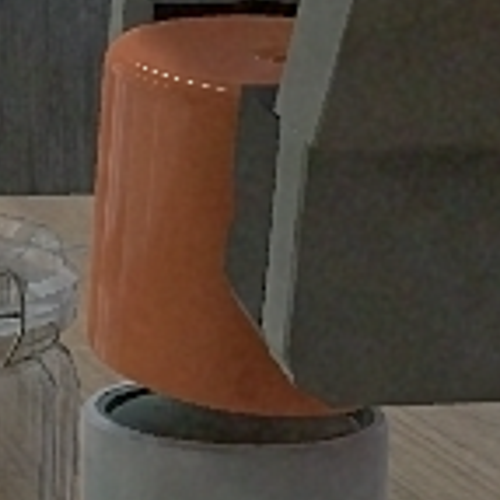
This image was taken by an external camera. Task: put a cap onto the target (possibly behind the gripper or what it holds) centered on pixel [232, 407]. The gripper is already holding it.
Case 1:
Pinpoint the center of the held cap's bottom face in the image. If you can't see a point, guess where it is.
(250, 342)

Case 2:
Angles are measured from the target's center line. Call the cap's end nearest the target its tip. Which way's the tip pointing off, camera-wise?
Away from the camera.

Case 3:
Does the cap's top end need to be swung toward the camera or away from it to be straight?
The top end needs to be swung away from the camera.

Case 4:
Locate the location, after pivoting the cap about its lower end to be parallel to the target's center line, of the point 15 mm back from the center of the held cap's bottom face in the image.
(254, 159)

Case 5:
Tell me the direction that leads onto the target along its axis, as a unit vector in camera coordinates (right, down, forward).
[0.02, 0.99, 0.15]

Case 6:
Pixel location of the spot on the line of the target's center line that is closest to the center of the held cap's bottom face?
(234, 344)

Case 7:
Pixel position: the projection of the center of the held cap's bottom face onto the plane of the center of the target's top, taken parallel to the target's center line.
(249, 405)

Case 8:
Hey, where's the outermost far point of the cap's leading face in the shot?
(253, 283)

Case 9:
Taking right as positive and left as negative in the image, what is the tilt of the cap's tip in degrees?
-4°

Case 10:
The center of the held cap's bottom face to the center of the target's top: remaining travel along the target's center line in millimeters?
5.2 mm
